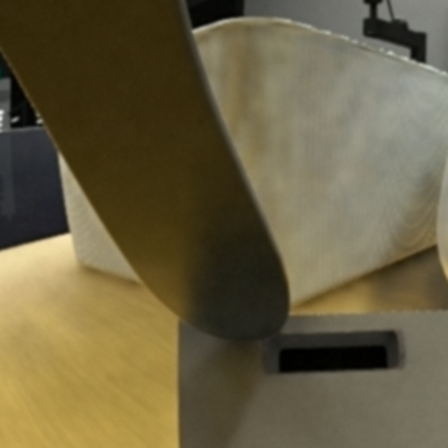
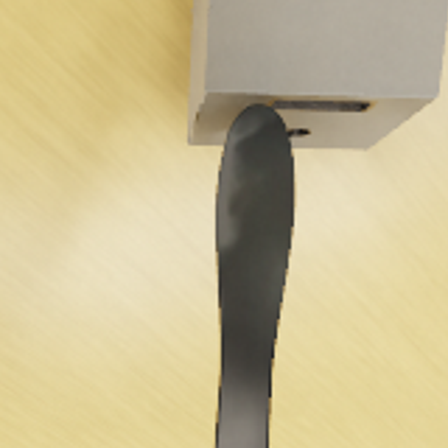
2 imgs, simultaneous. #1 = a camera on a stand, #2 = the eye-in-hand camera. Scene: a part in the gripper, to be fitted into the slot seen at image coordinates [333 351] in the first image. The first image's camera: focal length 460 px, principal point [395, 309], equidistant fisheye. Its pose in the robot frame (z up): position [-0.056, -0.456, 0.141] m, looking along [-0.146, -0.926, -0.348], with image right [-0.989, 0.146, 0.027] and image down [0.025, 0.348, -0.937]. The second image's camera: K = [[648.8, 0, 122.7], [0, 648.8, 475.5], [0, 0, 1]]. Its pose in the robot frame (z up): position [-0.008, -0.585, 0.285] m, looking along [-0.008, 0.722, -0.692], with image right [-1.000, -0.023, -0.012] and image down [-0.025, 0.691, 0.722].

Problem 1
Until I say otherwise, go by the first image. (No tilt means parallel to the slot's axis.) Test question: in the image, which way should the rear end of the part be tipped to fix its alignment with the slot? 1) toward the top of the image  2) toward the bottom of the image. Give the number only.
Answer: 2

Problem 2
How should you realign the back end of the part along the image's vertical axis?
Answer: Tilt it down

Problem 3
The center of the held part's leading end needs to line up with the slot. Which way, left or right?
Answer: right

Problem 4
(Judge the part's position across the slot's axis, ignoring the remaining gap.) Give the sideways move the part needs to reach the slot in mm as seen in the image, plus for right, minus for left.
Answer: +16.0 mm

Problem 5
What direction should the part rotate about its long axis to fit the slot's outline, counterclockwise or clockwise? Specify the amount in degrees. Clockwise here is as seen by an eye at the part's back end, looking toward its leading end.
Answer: counterclockwise, 1 degree

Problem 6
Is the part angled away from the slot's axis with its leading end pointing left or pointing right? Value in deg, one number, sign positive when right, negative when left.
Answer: 1

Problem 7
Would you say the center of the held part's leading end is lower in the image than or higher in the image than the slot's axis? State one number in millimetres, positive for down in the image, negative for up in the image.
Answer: -2.0
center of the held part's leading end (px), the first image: [247, 336]
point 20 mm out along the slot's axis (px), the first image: [334, 331]
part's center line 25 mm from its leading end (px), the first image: [213, 281]
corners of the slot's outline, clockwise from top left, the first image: [267, 334], [397, 330], [400, 367], [268, 372]
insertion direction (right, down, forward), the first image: [-0.14, 0.23, 0.96]
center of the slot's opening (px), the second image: [320, 105]
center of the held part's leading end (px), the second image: [259, 105]
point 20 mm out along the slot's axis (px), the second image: [313, 191]
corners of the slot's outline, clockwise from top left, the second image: [275, 99], [374, 102], [363, 111], [269, 109]
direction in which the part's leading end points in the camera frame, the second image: [0.03, -0.99, -0.10]
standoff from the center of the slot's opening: 1.3 mm
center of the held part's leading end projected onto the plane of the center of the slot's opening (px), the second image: [260, 99]
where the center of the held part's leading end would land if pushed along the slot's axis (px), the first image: [248, 337]
